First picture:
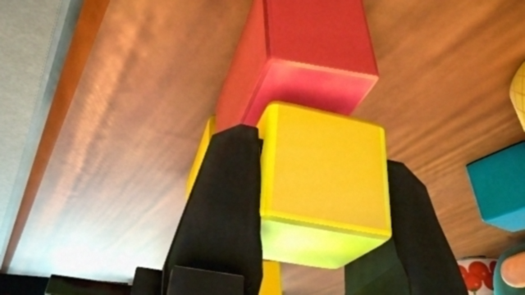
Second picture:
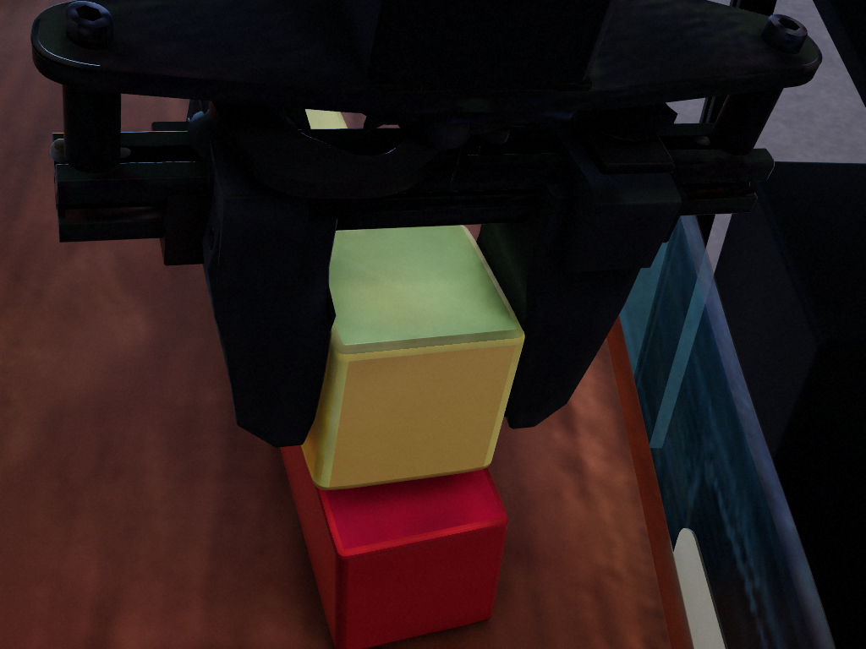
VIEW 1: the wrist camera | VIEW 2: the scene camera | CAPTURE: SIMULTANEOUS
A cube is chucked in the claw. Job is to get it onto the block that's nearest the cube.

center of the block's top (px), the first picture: [284, 136]
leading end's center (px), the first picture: [308, 139]
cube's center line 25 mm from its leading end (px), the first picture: [305, 230]
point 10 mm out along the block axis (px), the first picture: [287, 166]
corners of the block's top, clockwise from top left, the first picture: [268, 57], [384, 77], [295, 185], [213, 178]
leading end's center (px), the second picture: [381, 419]
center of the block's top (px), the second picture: [377, 400]
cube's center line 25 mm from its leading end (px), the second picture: [402, 302]
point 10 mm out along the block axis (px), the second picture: [378, 360]
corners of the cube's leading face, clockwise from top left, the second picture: [273, 368], [438, 352], [494, 473], [314, 497]
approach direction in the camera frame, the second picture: [-0.06, 0.72, 0.69]
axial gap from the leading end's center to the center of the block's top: 0.0069 m
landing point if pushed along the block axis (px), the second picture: [379, 446]
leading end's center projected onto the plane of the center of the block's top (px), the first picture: [305, 117]
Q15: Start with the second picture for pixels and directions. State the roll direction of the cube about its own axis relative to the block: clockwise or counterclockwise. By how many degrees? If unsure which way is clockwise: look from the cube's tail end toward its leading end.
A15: counterclockwise, 1°
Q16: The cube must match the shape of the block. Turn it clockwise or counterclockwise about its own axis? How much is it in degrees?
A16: clockwise, 1°
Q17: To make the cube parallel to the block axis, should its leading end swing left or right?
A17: right
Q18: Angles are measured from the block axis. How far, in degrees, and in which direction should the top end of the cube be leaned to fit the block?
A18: 5° to the left
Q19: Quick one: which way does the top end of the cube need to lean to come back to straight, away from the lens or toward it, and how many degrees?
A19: Toward the lens, 4°
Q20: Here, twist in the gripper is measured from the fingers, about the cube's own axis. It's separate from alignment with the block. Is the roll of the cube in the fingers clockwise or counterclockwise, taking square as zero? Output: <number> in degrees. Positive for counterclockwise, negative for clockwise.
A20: 1
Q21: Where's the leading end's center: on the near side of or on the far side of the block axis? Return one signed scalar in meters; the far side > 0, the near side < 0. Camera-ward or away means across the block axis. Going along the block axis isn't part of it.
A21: -0.0107
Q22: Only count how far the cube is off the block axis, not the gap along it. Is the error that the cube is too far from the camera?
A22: No
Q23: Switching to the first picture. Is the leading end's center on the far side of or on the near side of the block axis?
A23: near side
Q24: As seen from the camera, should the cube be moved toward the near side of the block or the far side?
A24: far
